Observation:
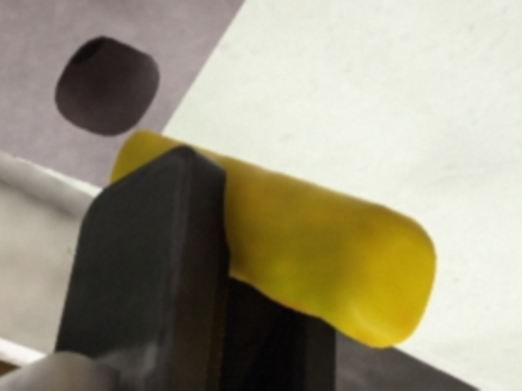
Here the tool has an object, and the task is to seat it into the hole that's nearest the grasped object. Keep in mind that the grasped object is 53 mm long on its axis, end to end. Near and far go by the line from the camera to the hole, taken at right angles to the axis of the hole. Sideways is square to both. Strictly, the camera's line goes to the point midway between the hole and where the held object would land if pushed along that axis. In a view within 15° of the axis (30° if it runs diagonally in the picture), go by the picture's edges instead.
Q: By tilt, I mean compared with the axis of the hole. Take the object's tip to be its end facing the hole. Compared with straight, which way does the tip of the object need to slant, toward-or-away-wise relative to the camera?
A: Toward the camera
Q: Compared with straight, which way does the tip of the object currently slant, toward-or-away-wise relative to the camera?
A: Away from the camera
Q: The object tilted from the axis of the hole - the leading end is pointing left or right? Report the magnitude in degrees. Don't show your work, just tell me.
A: 18° left
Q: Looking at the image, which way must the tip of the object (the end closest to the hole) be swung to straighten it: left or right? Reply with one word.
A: right
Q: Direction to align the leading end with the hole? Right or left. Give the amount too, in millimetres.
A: 2 mm right
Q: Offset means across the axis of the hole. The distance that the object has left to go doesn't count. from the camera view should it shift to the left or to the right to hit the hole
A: to the right
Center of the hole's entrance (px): (108, 87)
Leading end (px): (142, 175)
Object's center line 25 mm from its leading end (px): (238, 216)
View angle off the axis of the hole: 31°
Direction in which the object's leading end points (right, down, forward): [-0.49, -0.06, 0.87]
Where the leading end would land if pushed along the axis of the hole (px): (101, 101)
